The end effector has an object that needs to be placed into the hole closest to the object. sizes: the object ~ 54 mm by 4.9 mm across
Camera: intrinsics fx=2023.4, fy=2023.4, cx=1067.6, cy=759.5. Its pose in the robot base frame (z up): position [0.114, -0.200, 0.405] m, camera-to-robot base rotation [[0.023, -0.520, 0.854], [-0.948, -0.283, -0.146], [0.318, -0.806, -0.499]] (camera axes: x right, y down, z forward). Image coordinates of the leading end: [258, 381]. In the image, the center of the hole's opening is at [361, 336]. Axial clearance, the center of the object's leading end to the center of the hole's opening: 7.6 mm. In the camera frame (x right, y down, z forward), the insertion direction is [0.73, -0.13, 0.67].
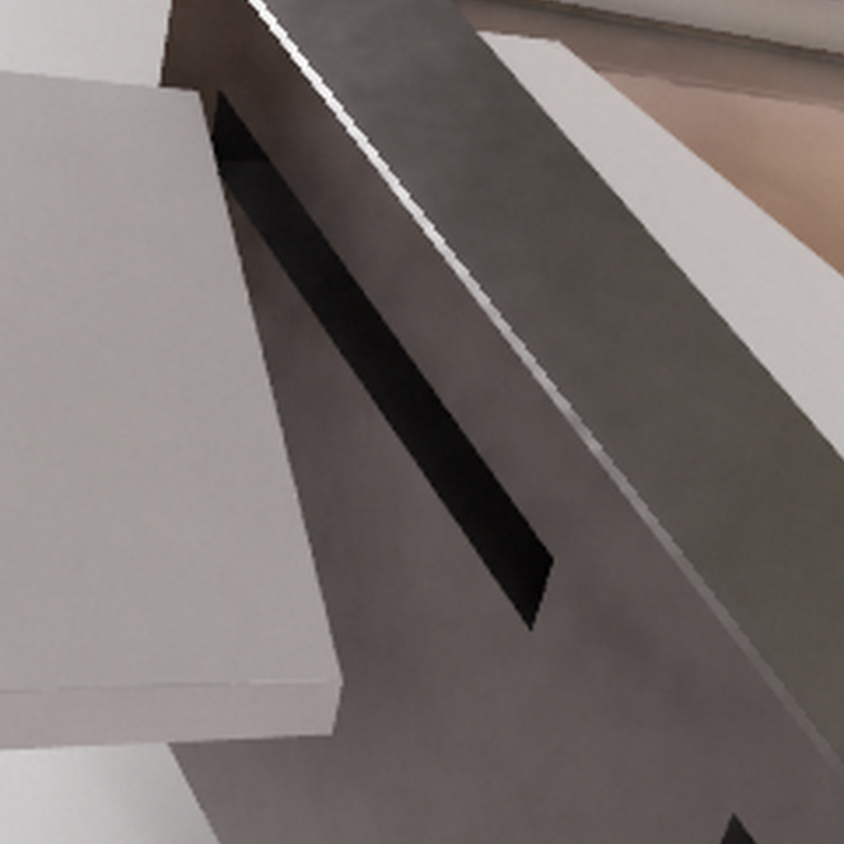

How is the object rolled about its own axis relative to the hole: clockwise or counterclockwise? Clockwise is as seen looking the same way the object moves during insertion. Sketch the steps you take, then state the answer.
Across its leading end, its midline runs from [255, 410] to [262, 352]
Matched to the hole, that would run from [255, 413] to [262, 349]
So it's rolled about 8° clockwise
So: clockwise

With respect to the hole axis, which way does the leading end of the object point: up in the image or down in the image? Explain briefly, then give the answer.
Leading end at [258, 381]
10 mm back along its center line: [83, 375]
If it were straight, that would be at [91, 382]
The difference has a component of 6.3 px up in the image
At about 17.01 px/mm, that's 6.3 / 17.01 = 0.4 mm
Its back end leans asin(0.4 / 10) = 2° that way, so its leading end points down in the image
So: down

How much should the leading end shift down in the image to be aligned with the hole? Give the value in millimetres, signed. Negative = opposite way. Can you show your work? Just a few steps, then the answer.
Leading end at [258, 381], hole at [361, 336]
Gap along the axis ≈ 7.6 mm
Pushed straight in, it lands at [375, 381]
Its miss has a component of 45.4 px down in the image
Scale that way ≈ 15.55 px/mm
Offset = 45.4 / 15.55 = 2.9 mm
So: -2.9

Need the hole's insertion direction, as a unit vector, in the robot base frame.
[0.65, -0.76, 0.00]

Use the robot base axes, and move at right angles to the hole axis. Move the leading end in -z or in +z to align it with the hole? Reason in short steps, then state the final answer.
Move down in the image ≈ -2.9 mm, along [-0.35, -0.30, -0.89]
Move away from the camera ≈ 1.7 mm, along [0.67, 0.58, -0.46]
z: -2.9 × -0.89 + 1.7 × -0.46 = 1.8 mm
So: +z

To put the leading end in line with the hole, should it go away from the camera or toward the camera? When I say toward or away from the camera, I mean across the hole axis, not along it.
away

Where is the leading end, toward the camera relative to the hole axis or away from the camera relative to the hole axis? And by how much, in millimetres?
1.7 mm toward

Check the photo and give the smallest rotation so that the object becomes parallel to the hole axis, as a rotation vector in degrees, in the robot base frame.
[3, 2, 11]

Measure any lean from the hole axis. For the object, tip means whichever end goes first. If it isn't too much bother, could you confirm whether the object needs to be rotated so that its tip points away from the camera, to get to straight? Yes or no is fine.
Yes

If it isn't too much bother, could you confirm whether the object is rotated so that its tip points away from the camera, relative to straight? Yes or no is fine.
No

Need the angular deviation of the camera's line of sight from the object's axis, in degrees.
80

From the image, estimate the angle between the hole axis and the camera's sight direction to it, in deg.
66

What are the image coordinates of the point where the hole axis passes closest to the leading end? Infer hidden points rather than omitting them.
[245, 334]
